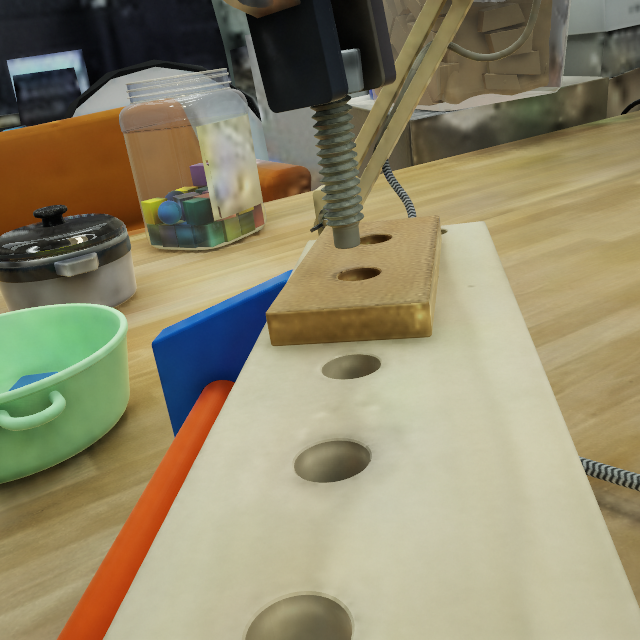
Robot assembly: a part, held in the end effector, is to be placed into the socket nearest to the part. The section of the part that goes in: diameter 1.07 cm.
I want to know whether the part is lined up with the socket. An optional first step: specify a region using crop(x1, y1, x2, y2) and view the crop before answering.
crop(230, 60, 480, 310)
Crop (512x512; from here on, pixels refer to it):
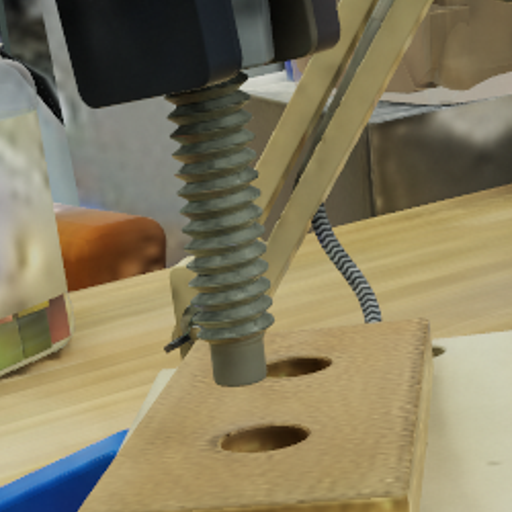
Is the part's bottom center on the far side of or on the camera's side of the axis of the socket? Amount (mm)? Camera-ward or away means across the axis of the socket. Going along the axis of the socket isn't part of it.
far side, 2 mm
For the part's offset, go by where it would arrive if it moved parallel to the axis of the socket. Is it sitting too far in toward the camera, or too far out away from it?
Too far out away from it
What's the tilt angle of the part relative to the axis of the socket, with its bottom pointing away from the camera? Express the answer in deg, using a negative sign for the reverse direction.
0
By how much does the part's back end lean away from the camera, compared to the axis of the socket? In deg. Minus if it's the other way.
0
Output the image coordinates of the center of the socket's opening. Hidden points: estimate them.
[264, 437]
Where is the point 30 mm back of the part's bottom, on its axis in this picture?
[214, 158]
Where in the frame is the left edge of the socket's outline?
[219, 443]
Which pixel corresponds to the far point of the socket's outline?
[262, 424]
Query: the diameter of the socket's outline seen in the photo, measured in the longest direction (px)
88 px
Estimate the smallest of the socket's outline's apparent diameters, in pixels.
26 px
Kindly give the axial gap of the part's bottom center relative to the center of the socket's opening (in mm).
8 mm
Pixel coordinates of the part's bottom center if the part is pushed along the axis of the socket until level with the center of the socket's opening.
[248, 434]
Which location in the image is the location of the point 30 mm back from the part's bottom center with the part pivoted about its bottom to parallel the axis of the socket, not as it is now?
[211, 158]
